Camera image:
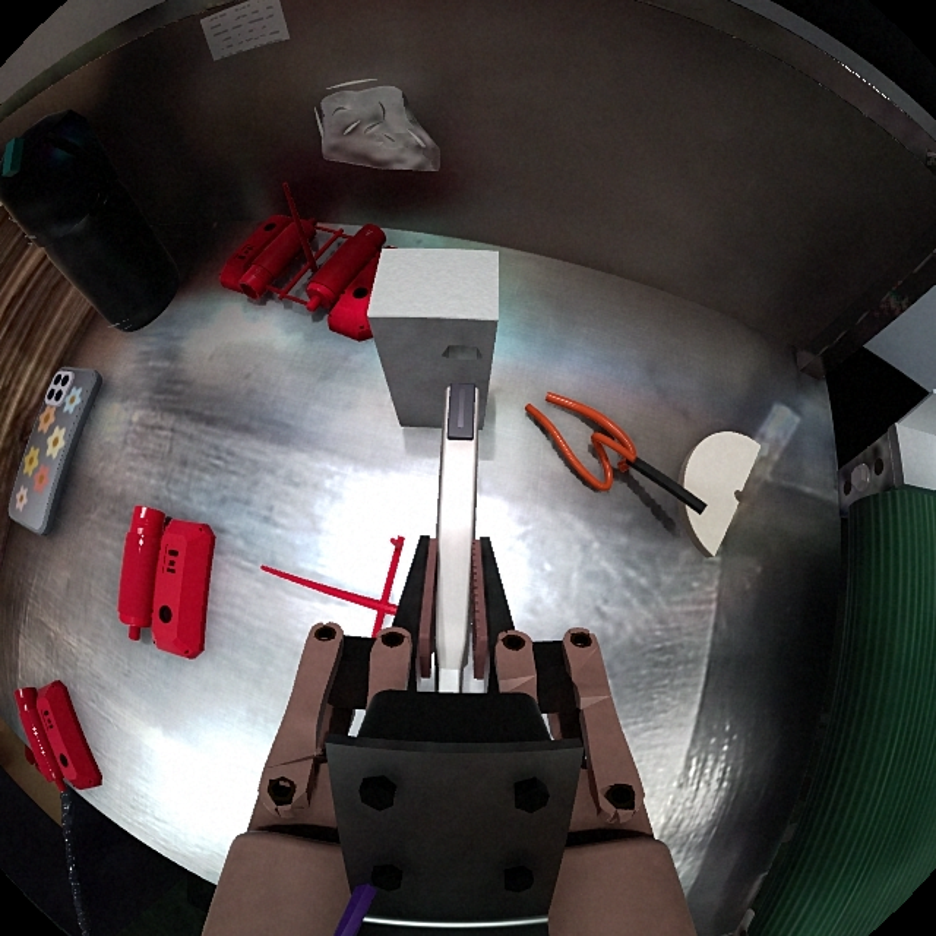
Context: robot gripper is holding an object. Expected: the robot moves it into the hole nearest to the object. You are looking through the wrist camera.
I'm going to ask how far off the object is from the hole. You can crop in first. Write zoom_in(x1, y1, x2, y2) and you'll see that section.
zoom_in(360, 280, 560, 480)
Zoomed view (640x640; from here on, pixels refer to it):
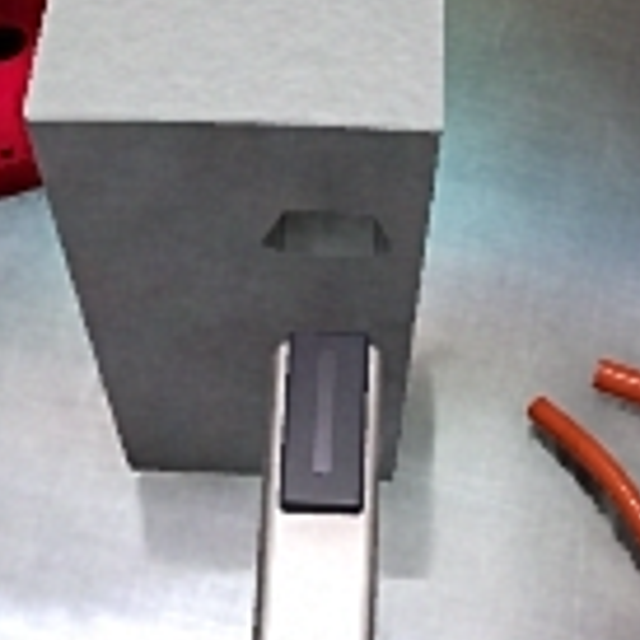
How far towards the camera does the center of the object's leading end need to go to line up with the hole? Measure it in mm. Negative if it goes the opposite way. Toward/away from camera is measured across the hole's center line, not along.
10
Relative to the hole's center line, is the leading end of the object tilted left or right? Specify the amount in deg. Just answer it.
0°
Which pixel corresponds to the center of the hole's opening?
(327, 233)
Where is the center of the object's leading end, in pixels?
(327, 343)
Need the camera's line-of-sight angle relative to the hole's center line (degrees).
56°
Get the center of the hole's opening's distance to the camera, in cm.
20.0 cm
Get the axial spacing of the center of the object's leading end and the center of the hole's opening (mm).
13 mm
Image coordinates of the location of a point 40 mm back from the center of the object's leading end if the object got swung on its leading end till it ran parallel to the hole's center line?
(313, 600)
